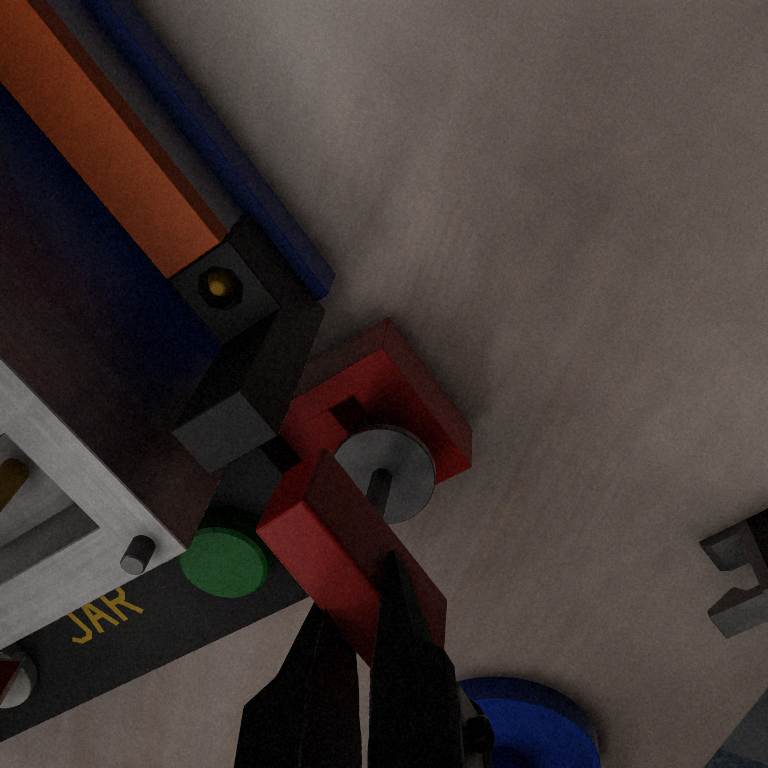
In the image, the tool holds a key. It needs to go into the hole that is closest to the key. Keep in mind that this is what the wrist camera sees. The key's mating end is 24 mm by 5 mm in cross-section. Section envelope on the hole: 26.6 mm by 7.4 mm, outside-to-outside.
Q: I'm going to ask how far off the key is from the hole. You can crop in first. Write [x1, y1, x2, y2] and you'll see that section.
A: [130, 318, 580, 768]
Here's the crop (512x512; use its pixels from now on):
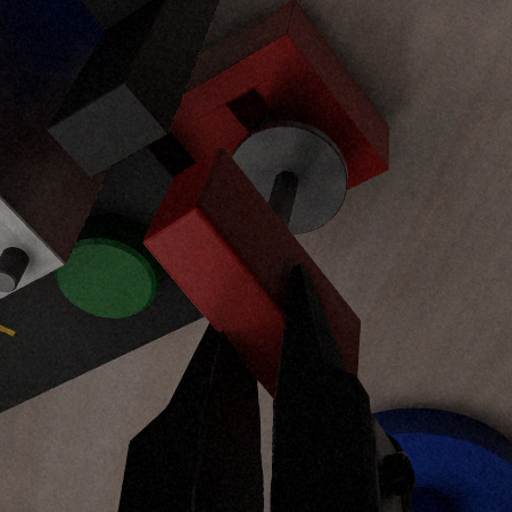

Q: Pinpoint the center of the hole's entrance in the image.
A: (275, 138)

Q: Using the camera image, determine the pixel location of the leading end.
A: (293, 152)

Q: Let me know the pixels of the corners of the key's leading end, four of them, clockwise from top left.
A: (255, 118), (271, 108), (331, 186), (315, 196)

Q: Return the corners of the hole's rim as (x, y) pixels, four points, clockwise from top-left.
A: (227, 104), (254, 88), (321, 172), (294, 186)

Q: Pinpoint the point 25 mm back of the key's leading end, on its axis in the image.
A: (281, 203)

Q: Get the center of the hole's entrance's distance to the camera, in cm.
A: 22.1 cm

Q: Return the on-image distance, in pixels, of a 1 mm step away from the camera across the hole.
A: 3.6

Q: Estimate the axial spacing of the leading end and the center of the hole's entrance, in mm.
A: 3.7

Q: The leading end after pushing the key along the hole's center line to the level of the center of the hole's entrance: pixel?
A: (295, 143)

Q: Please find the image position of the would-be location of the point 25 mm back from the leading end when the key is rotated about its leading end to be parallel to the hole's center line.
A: (282, 220)

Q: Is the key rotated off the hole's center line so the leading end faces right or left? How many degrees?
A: 2° right

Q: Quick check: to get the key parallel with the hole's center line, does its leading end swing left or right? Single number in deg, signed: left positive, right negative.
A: 2

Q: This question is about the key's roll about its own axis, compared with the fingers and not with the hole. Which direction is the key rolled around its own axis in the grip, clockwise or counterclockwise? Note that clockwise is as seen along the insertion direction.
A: counterclockwise

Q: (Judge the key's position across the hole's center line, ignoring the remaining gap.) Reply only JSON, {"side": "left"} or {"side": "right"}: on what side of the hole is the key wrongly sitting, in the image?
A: {"side": "right"}

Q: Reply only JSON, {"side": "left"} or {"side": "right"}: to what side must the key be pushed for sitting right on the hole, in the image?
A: {"side": "left"}

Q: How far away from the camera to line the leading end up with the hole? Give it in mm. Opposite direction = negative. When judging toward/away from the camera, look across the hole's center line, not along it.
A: -0.3

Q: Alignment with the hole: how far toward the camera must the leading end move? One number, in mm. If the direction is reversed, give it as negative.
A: 0.3

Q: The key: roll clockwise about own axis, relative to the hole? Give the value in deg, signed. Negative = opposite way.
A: -2

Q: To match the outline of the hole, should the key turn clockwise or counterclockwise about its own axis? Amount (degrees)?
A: 2° clockwise

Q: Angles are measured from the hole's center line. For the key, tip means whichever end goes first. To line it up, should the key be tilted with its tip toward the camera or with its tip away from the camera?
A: Tilt it 9° with its tip toward the camera.

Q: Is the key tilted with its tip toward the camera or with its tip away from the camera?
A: It's tilted 9° with its tip away from the camera.
